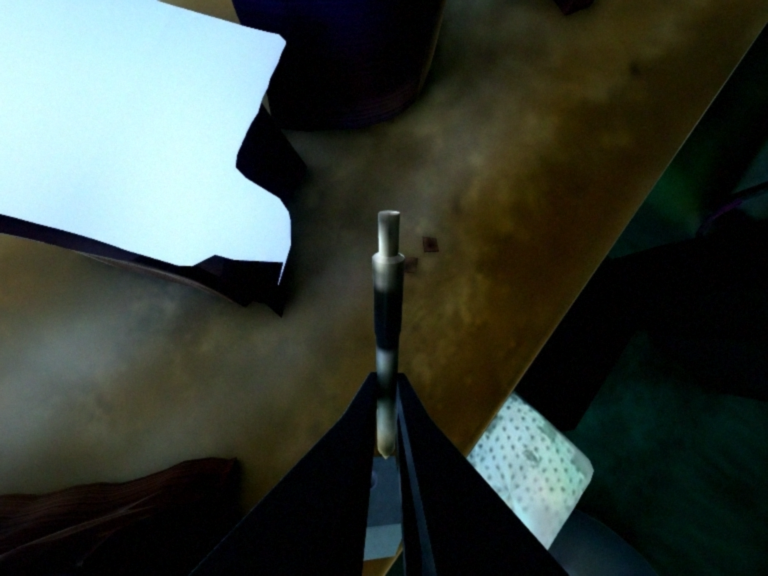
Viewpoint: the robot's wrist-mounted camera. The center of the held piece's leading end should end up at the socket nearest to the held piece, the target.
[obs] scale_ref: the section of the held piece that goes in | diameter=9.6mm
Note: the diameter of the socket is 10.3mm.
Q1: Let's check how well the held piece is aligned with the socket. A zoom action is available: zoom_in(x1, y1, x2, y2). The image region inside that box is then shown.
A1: zoom_in(330, 400, 430, 500)
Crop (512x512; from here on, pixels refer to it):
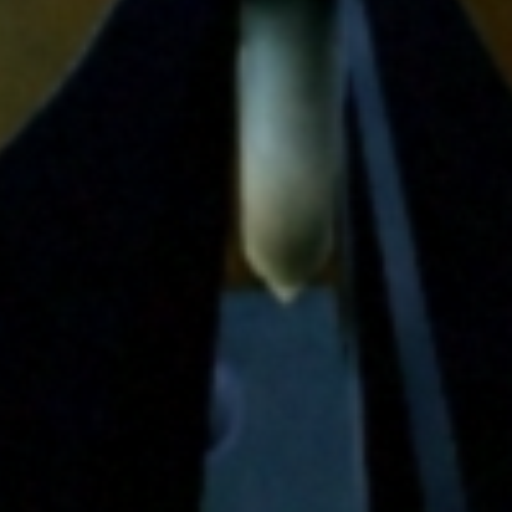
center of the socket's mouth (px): (190, 403)
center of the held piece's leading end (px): (286, 297)
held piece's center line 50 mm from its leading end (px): (290, 29)
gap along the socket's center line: 15.2 mm
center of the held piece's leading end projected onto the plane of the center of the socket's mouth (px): (266, 376)
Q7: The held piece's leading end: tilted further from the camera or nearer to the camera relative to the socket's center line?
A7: further
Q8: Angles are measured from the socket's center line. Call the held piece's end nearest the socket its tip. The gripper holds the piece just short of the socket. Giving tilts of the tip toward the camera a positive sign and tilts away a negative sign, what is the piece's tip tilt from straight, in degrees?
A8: -8.3°
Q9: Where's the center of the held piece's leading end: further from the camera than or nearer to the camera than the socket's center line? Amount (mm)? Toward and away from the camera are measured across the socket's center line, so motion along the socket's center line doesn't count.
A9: further, 5.3 mm
